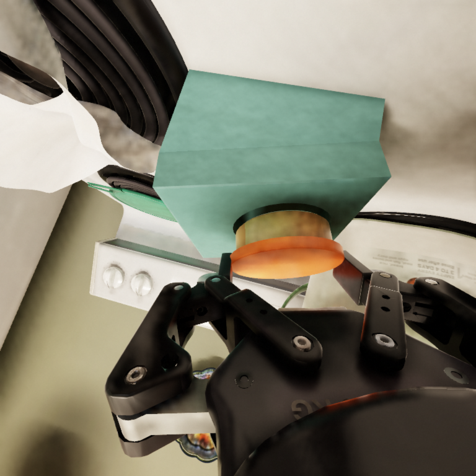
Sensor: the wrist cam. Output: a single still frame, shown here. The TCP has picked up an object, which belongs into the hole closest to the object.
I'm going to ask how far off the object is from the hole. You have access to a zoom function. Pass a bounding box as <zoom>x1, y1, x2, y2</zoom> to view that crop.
<zoom>190, 160, 370, 340</zoom>
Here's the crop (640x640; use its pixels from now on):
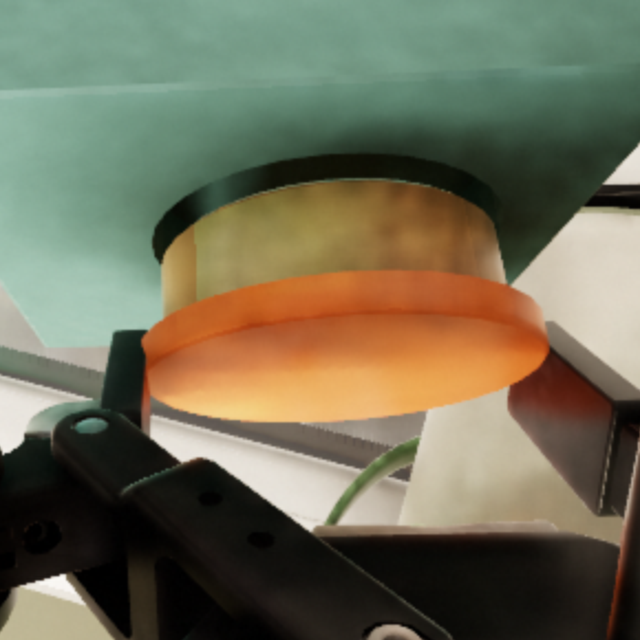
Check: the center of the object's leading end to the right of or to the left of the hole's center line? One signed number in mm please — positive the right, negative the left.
0
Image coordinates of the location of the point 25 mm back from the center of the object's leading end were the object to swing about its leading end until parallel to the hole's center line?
[332, 368]
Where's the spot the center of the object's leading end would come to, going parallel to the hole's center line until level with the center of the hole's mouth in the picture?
[322, 251]
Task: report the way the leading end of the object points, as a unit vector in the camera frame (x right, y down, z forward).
[-0.02, -0.92, 0.39]
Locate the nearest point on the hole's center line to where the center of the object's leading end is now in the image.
[321, 248]
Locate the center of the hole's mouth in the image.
[321, 244]
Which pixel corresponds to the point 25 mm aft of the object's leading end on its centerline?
[334, 368]
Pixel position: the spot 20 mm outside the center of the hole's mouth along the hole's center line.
[329, 334]
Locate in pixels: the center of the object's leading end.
[322, 255]
